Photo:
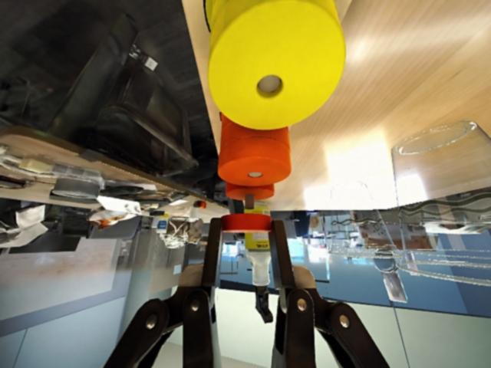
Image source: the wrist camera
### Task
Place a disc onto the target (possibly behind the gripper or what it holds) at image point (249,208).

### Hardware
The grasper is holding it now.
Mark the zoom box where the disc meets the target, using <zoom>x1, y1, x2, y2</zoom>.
<zoom>220, 180, 320, 280</zoom>
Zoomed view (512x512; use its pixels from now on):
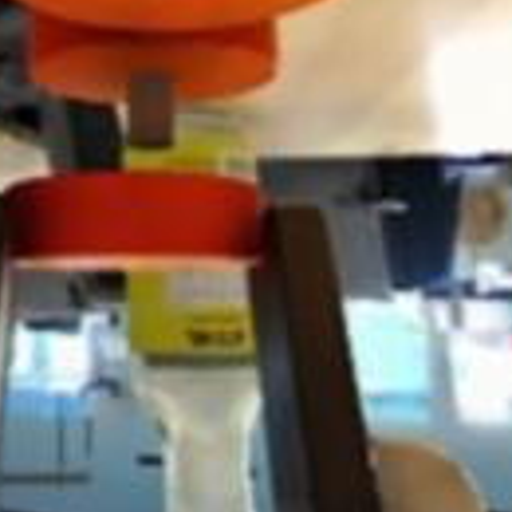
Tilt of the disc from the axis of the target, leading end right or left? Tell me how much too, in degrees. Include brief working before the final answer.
Leading end at (133, 190)
10 mm back along its center line: (133, 262)
If it were straight, that would be at (133, 262)
The difference has a component of 0.4 px left
At about 7.14 px/mm, that's 0.4 / 7.14 = 0.1 mm
Its rear end leans asin(0.1 / 10) = 1° that way, so its leading end points right
So: 1° right
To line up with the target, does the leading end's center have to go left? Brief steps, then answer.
Leading end at (133, 190), target at (151, 147)
Gap along the axis ≈ 5.7 mm
Pushed straight on, it lands at (132, 150)
Its miss has a component of 18.5 px left
Scale that way ≈ 6.9 px/mm
Offset = 18.5 / 6.9 = 2.7 mm
So: no
